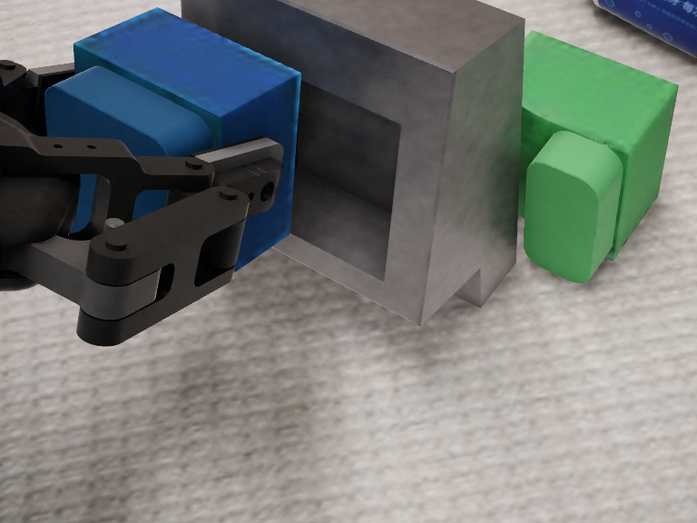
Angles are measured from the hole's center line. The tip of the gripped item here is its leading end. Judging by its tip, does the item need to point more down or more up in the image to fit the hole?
up
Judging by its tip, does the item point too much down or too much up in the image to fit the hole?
down
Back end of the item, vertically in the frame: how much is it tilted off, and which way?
3°, up
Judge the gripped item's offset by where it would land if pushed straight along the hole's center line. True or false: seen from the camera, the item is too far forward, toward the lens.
False
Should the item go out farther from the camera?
No
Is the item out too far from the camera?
Yes
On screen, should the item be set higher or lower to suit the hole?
lower
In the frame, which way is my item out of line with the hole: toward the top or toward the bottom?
top
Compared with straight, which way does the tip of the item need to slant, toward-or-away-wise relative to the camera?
Toward the camera
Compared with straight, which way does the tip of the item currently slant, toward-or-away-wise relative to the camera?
Away from the camera
